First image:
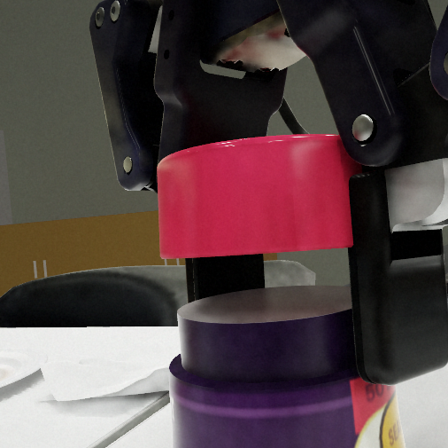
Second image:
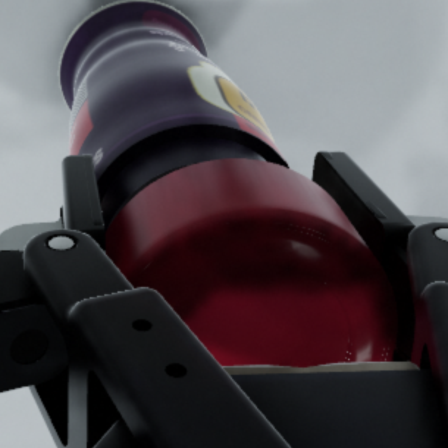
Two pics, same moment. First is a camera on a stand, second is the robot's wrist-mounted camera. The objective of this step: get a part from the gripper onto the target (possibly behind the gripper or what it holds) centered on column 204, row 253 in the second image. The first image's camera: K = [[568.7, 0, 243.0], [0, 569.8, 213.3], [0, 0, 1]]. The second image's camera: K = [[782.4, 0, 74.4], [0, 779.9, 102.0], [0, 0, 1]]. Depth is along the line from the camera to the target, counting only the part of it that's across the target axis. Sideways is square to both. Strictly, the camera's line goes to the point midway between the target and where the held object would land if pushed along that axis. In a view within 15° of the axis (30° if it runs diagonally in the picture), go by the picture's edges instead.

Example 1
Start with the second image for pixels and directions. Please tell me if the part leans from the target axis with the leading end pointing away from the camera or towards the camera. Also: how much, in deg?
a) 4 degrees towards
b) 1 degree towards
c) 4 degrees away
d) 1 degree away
c
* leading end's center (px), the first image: (277, 250)
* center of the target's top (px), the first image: (273, 301)
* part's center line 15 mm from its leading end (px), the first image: (273, 181)
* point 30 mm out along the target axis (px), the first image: (261, 163)
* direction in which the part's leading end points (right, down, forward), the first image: [0.07, 1.00, -0.06]
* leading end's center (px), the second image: (225, 279)
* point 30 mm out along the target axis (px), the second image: (243, 353)
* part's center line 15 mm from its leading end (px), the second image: (243, 326)
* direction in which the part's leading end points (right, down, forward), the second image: [-0.03, -0.32, 0.95]
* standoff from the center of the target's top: 10.9 mm
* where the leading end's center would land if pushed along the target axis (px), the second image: (212, 247)
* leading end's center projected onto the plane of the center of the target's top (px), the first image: (282, 300)

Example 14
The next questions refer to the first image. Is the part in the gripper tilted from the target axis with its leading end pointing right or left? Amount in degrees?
1 degree left

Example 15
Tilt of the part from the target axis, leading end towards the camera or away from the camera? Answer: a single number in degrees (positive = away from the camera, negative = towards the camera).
-4

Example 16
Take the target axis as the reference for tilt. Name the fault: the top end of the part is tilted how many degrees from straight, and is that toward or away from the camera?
4 degrees away from the camera
